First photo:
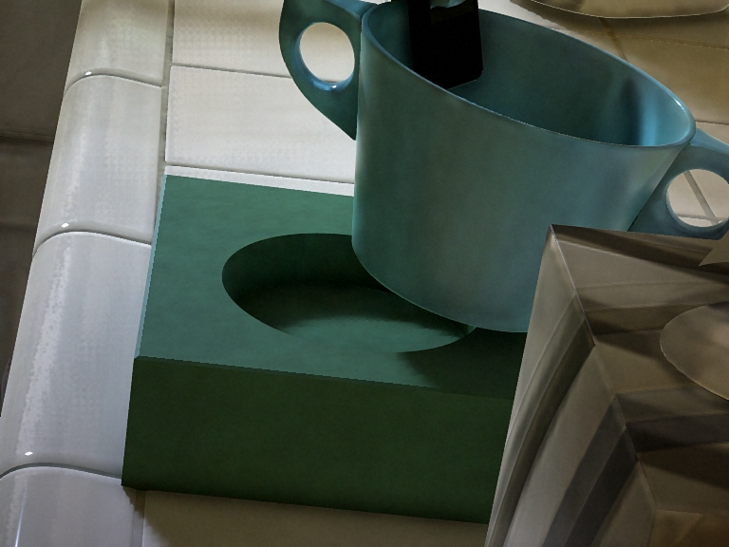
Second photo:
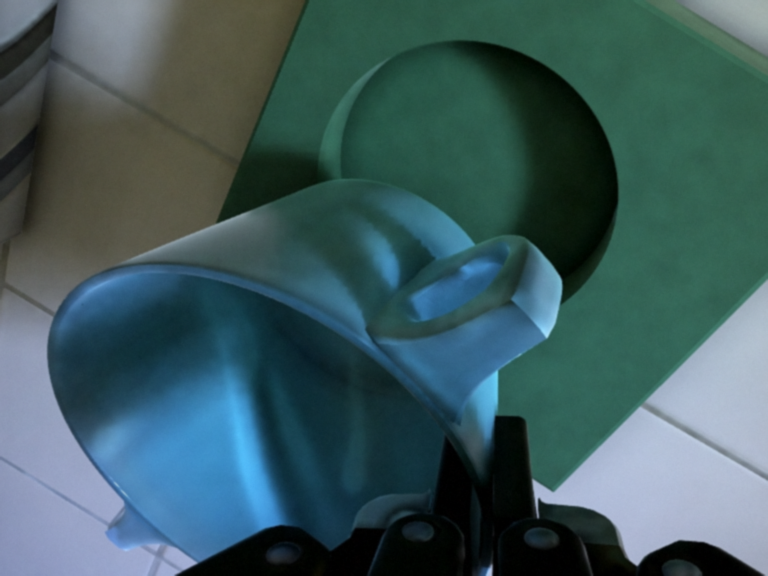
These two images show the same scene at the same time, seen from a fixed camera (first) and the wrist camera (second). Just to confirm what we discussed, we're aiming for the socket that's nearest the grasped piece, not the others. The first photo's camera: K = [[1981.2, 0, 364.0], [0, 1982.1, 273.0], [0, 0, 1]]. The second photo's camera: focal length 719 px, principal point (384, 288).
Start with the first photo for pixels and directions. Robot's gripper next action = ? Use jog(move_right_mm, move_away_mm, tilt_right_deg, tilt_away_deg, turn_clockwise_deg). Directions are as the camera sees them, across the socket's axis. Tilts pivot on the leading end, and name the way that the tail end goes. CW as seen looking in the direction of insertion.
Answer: jog(-30.0, 1.8, -9, -2, 0)
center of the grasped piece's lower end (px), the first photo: (459, 276)
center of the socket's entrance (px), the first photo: (353, 289)
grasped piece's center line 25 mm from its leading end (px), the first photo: (486, 200)
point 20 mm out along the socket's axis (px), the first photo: (362, 227)
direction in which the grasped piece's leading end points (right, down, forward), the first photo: [-0.29, 0.87, 0.39]
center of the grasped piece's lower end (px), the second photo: (377, 288)
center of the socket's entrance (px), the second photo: (458, 198)
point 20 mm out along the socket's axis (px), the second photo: (438, 227)
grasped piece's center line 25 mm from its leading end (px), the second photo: (338, 346)
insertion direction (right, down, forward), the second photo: [0.31, -0.45, 0.84]
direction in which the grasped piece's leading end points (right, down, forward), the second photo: [0.37, -0.56, 0.74]
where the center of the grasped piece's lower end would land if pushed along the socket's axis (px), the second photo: (389, 271)
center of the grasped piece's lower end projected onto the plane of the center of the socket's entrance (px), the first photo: (453, 308)
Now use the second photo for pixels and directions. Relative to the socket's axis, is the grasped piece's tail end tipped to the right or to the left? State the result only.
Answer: left
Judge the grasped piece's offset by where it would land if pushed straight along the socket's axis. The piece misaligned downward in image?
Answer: Yes
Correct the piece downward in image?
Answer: No
